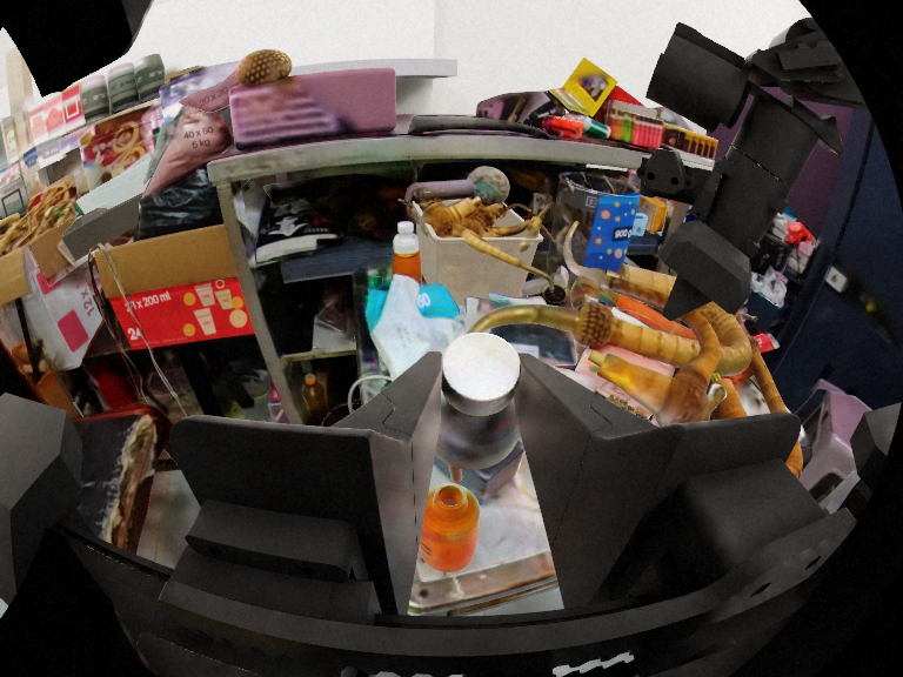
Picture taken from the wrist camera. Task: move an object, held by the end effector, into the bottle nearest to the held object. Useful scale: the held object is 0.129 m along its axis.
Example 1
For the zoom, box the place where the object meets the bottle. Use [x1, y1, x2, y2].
[400, 430, 520, 550]
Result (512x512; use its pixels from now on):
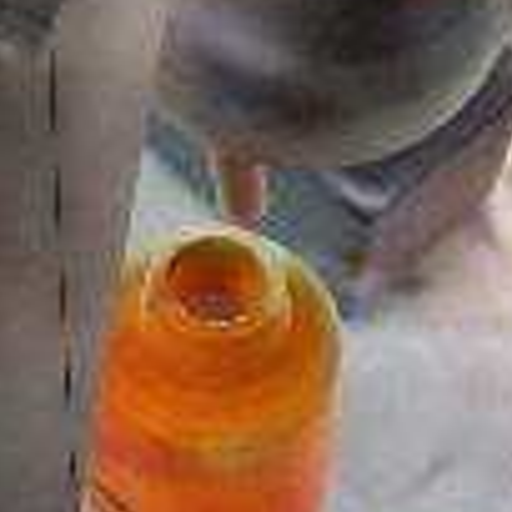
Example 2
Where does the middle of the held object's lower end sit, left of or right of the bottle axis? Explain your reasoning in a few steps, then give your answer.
Lower end at (242, 201), bottle at (216, 280)
Gap along the axis ≈ 24.0 mm
Pushed straight in, it lands at (235, 282)
Its miss has a component of 19.6 px right
Scale that way ≈ 6.77 px/mm
Offset = 19.6 / 6.77 = 2.9 mm
Answer: right
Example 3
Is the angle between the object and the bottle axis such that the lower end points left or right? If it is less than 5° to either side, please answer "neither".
neither
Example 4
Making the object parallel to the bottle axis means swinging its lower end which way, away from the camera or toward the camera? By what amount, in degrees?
17° toward
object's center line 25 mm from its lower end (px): (251, 151)
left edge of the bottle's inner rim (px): (166, 276)
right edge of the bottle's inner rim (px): (266, 283)
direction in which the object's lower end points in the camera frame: [-0.03, 0.58, 0.82]
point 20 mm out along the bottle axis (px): (220, 213)
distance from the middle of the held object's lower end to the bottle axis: 2.9 mm
